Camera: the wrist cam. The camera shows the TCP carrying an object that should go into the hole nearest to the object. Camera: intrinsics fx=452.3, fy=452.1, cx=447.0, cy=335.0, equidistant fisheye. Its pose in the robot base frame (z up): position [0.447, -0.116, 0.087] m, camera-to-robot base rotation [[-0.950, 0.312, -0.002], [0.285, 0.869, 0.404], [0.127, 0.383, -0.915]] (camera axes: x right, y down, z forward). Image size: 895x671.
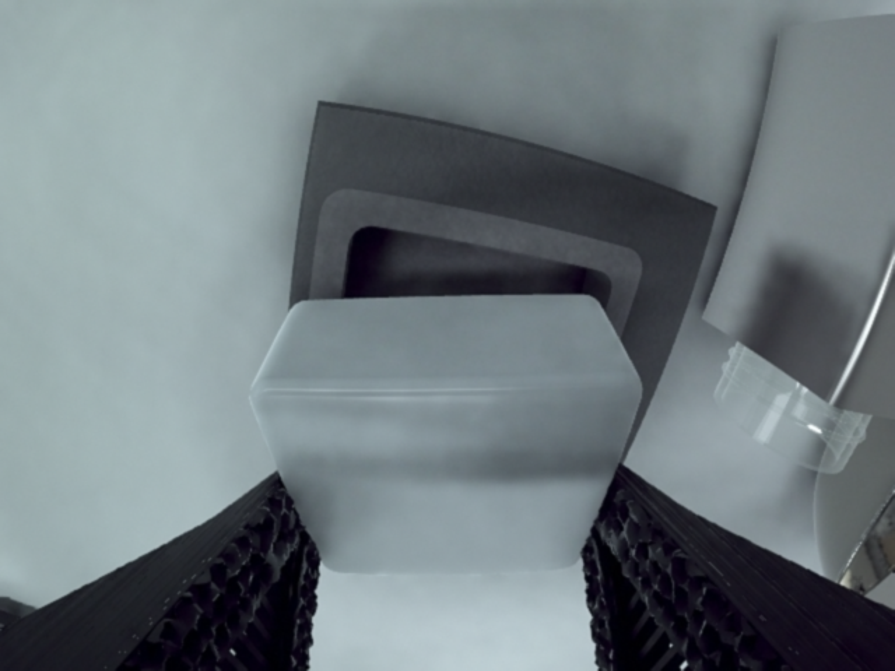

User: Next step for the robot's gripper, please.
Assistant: Tilt the object's back end 9° right and 10° to the near side, pivoting on its leading end. Roll it 14° clockwise, as seen from its back end. Move the object 6.1 mm right and 3.6 mm to the near side. Then push it straight in.
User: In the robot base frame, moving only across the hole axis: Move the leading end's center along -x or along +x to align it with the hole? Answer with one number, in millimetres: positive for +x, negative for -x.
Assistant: -6.3
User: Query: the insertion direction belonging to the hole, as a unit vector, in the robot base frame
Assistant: [0.00, 0.00, -1.00]
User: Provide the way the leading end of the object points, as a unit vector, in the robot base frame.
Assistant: [-0.17, -0.16, -0.97]
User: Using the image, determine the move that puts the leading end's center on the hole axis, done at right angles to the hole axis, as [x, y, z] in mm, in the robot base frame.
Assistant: [-6.3, -3.4, 0.0]
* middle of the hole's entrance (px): (464, 374)
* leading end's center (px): (447, 415)
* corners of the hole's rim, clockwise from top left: (352, 222), (616, 274), (543, 480), (323, 462)
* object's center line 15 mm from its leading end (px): (448, 469)
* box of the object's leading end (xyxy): [284, 293, 604, 494]
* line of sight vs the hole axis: 29°
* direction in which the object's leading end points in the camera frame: [-0.01, -0.56, 0.83]
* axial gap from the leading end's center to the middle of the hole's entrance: 9.1 mm
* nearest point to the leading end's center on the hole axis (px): (471, 394)
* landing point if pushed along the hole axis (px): (442, 395)
